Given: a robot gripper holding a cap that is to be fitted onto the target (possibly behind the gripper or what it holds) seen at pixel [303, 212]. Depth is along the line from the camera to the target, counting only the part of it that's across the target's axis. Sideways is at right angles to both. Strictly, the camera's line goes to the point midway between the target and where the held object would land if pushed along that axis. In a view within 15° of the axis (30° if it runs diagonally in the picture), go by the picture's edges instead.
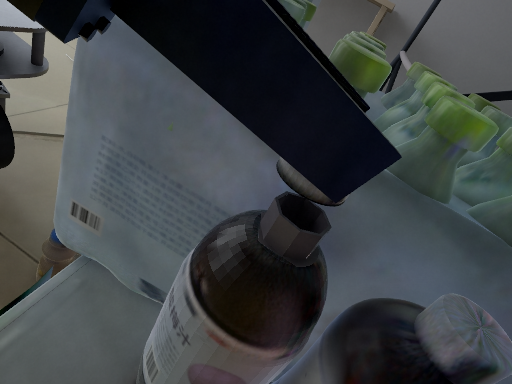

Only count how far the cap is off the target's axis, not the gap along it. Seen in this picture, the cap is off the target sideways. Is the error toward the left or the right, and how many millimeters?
Toward the left, 4.7 mm
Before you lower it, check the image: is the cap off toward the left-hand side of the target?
Yes
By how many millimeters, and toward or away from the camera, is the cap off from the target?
6.0 mm away from the camera.
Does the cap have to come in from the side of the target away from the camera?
Yes
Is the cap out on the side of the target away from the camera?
Yes
